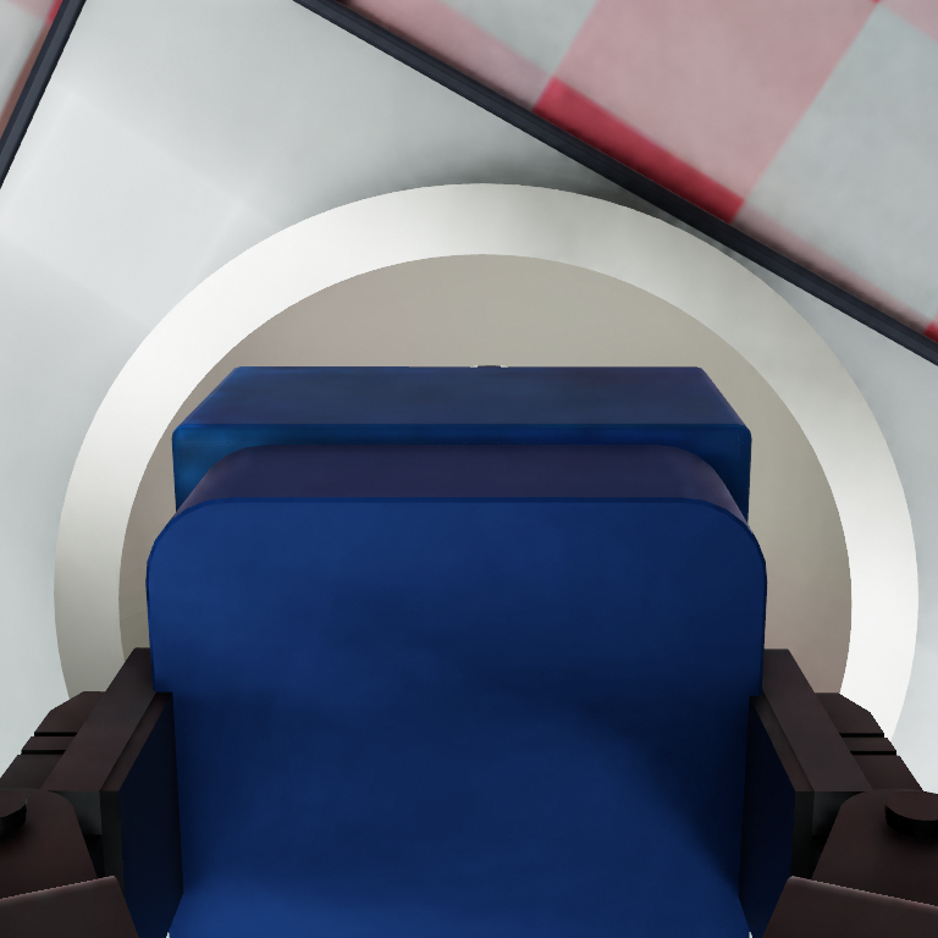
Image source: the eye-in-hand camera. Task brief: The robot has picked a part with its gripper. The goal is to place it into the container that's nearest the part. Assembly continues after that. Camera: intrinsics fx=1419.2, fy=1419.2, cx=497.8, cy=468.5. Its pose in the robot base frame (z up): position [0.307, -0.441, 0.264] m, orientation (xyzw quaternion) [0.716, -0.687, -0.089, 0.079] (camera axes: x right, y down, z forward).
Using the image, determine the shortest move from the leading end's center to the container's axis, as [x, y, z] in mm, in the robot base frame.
[-13.3, -1.8, 0.0]

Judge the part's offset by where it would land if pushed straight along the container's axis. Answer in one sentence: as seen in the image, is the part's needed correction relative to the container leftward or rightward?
Its needed correction is rightward.

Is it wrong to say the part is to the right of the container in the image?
Yes

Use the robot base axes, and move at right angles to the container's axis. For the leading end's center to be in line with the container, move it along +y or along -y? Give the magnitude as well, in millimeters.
2 mm -y

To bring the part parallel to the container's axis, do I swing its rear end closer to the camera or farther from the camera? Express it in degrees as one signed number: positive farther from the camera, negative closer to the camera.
-1

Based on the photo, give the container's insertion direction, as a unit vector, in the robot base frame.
[0.00, 0.00, -1.00]

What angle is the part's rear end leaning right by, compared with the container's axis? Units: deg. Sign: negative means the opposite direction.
+1

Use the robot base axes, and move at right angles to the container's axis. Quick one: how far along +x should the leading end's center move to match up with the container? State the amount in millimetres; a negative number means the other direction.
-13

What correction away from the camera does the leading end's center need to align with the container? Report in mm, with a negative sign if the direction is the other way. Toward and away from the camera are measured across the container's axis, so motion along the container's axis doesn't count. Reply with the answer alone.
+13
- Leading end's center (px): (469, 589)
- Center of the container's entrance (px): (483, 622)
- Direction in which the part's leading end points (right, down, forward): [0.00, -0.25, 0.97]
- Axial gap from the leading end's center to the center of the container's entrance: 24 mm
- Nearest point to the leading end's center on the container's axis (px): (479, 679)
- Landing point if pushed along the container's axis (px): (475, 541)
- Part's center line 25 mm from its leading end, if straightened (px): (461, 654)
